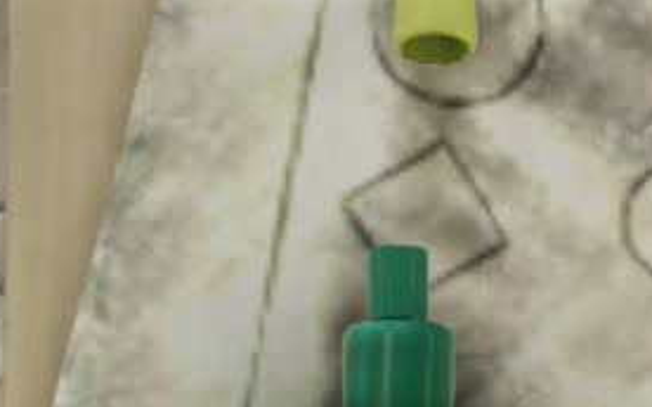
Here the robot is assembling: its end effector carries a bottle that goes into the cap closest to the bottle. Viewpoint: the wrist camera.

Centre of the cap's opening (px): (435, 49)
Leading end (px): (398, 252)
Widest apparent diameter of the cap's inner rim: 68 px
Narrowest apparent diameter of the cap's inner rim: 30 px
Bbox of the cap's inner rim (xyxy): [401, 33, 468, 64]
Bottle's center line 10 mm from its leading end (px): (398, 322)
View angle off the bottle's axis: 76°
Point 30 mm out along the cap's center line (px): (433, 260)
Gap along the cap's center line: 28.5 mm
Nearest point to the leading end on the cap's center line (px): (433, 250)
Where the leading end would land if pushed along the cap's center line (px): (399, 53)
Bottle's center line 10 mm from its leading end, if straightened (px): (398, 322)
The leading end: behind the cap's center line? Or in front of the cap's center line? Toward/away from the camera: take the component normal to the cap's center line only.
Behind
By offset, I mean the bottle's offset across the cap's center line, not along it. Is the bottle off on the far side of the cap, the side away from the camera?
Yes
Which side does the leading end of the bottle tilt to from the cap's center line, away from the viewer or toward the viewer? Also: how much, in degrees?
0°
